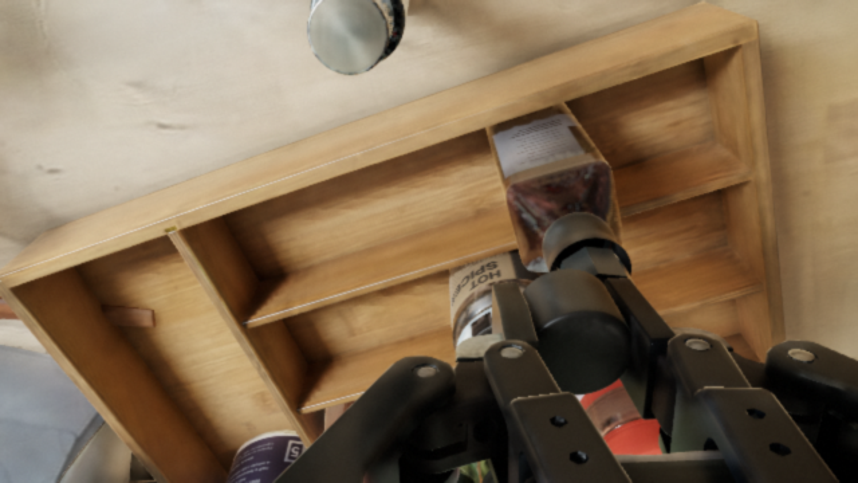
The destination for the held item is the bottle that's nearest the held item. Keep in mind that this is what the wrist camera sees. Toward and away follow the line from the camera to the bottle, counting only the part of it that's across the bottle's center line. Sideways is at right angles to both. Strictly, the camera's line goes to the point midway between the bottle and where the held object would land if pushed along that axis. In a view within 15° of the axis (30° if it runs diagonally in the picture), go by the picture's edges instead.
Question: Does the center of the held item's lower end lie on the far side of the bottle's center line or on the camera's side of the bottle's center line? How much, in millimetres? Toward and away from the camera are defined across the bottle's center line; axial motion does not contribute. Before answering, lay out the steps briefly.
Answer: Leading end at (563, 308), bottle at (603, 304)
Gap along the axis ≈ 7.3 mm
Pushed straight on, it lands at (558, 293)
Its miss has a component of 25.4 px towards the camera
Scale that way ≈ 2.81 px/mm
Offset = 25.4 / 2.81 = 9.0 mm
Final answer: 9.0 mm to the camera's side
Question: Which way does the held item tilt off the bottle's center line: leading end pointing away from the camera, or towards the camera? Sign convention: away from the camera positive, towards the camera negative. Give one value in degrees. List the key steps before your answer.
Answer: Leading end at (563, 308)
20 mm back along its center line: (580, 355)
If it were straight, that would be at (579, 354)
The difference has a component of 0.7 px away from the camera
At about 3.12 px/mm, that's 0.7 / 3.12 = 0.2 mm
Its tail end leans asin(0.2 / 20) = 1° that way, so its leading end points towards the camera
Final answer: -1
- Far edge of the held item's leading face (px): (577, 342)
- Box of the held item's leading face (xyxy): [516, 268, 609, 345]
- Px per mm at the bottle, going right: 3.5
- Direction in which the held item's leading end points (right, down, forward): [-0.02, -0.49, 0.87]
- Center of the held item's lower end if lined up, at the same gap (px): (610, 319)
